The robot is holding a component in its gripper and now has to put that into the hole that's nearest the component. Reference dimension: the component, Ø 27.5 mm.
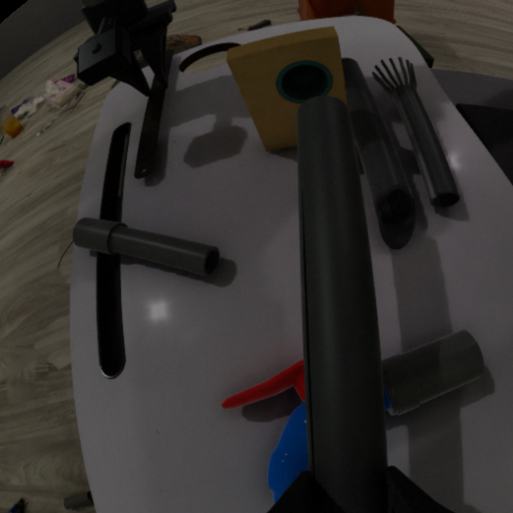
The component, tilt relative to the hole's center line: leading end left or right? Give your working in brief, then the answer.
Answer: Leading end at (323, 114)
50 mm back along its center line: (329, 178)
If it were straight, that would be at (335, 177)
The difference has a component of 6.8 px left
At about 2.25 px/mm, that's 6.8 / 2.25 = 3.0 mm
Its back end leans asin(3.0 / 50) = 3° that way, so its leading end points right
So: right
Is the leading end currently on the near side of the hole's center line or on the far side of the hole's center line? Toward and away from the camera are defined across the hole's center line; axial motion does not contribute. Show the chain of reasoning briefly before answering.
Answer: Leading end at (323, 114), hole at (304, 82)
Gap along the axis ≈ 65.8 mm
Pushed straight in, it lands at (311, 63)
Its miss has a component of 17.9 px to the near side
Scale that way ≈ 1.15 px/mm
Offset = 17.9 / 1.15 = 15.6 mm
So: near side
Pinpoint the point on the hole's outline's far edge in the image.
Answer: (308, 99)
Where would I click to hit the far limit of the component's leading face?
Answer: (326, 132)
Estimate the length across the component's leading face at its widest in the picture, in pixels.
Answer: 53
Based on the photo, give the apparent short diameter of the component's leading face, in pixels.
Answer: 38
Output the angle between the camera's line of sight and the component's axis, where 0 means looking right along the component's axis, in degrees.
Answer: 37
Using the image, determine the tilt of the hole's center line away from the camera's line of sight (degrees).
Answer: 31
